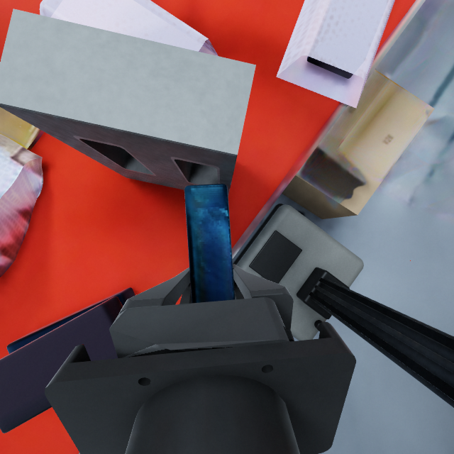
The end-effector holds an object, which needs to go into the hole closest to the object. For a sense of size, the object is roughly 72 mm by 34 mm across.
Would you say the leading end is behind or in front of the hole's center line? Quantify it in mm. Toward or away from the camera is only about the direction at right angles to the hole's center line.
Hard to tell from this view: probably between 10.0 mm in front and 7.0 mm behind. I'd look again from closer, or from another side.

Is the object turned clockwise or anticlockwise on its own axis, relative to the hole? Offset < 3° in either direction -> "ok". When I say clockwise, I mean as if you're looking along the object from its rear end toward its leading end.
ok

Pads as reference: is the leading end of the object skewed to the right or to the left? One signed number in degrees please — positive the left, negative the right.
0

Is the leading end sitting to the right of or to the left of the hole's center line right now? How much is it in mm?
right, 10.1 mm

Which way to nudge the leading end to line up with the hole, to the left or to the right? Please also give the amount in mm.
left, 10.1 mm

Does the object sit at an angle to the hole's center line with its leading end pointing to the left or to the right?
left

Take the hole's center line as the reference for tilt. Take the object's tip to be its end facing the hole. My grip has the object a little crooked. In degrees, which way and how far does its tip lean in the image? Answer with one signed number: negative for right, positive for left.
15°

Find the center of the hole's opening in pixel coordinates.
[200, 176]

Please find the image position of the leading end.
[207, 192]

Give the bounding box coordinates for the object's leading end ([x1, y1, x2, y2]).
[184, 182, 226, 198]

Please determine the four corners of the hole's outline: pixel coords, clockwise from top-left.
[172, 158], [217, 167], [218, 188], [188, 182]

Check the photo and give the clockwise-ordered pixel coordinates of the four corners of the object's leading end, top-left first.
[184, 184], [226, 182], [223, 197], [194, 198]

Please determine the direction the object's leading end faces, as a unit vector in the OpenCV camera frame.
[-0.07, -1.00, 0.00]

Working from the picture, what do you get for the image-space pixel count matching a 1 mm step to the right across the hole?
1.0

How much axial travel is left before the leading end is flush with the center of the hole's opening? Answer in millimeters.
14.2 mm

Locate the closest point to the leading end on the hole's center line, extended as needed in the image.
[197, 190]

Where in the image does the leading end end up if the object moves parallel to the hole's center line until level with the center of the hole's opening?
[210, 177]
